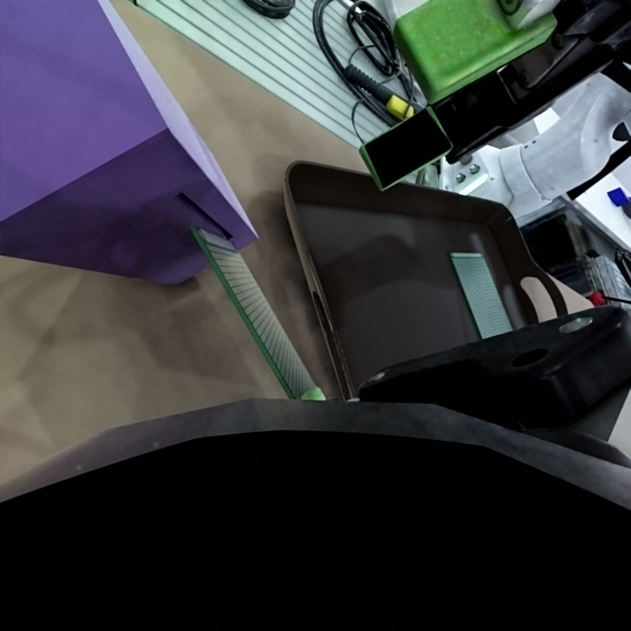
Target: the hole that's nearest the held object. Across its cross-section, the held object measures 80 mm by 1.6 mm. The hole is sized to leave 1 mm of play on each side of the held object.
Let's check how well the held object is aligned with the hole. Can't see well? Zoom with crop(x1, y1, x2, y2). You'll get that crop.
crop(10, 50, 390, 430)
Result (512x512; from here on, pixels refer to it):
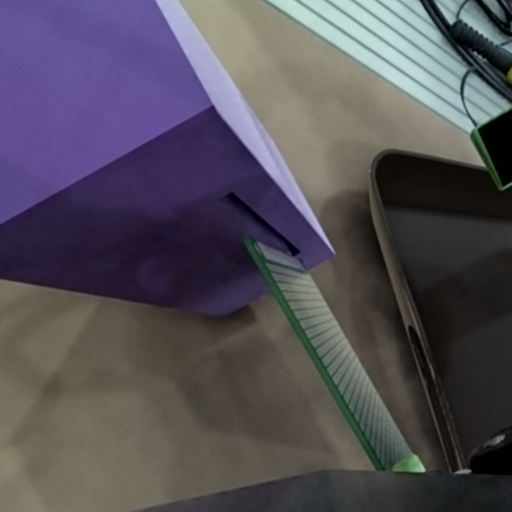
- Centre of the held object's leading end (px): (278,251)
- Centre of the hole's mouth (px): (269,232)
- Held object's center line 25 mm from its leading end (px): (321,326)
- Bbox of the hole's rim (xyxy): [217, 191, 301, 256]
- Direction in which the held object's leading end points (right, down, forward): [-0.49, -0.87, -0.11]
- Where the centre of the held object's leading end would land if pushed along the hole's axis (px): (264,227)
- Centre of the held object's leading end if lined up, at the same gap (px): (282,255)
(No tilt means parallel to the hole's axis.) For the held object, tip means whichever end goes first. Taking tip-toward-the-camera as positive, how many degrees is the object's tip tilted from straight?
5.6 degrees
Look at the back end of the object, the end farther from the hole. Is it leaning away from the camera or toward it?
Away
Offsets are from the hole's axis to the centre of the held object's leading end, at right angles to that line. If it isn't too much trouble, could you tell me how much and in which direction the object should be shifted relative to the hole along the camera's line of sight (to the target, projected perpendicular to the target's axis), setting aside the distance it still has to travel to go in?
6 mm away from the camera
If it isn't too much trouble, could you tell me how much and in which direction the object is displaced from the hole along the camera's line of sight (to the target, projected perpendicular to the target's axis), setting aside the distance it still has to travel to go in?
6 mm toward the camera
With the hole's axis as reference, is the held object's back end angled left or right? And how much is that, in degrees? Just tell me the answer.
1.0° right
